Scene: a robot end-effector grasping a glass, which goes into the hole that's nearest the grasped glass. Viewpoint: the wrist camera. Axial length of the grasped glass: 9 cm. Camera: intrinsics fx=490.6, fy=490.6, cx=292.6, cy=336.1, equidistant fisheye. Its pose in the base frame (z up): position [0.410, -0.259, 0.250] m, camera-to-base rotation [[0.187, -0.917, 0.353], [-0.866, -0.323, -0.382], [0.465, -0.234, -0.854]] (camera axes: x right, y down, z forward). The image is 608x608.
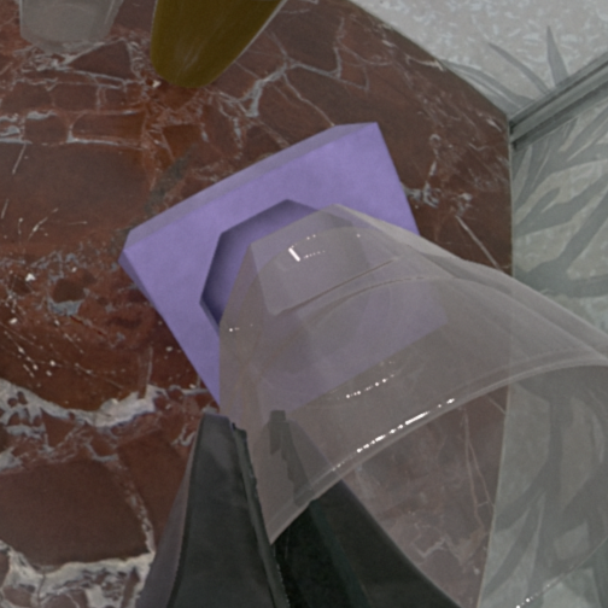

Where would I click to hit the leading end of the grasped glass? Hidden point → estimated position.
(329, 309)
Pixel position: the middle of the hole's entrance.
(291, 291)
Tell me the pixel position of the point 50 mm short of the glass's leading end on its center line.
(394, 415)
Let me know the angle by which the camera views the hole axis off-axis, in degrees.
22°
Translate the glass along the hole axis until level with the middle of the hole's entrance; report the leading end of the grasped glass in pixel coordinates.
(284, 266)
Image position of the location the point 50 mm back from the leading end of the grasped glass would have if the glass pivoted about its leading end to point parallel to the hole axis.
(406, 383)
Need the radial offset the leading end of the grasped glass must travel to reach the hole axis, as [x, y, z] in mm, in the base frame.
[-6.6, -7.0, -5.0]
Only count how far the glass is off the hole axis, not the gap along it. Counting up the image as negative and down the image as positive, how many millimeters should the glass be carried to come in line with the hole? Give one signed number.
+10.5 mm
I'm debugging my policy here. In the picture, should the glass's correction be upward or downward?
Downward
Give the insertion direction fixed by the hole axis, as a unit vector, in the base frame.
[0.60, 0.00, -0.80]
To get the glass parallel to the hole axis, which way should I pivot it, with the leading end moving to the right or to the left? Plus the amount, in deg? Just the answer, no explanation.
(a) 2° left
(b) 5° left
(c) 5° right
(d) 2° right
a
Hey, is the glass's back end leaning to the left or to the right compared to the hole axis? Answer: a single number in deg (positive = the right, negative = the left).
-2
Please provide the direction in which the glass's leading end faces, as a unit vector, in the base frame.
[0.72, 0.04, -0.70]
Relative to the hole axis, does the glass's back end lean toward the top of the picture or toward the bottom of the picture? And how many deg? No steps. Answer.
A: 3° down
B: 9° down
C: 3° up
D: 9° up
B
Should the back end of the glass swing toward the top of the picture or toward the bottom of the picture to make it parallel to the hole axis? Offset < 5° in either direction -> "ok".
Up
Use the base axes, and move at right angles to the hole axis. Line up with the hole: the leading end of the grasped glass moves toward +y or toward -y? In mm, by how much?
-y, 7.0 mm
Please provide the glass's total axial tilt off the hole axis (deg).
9°
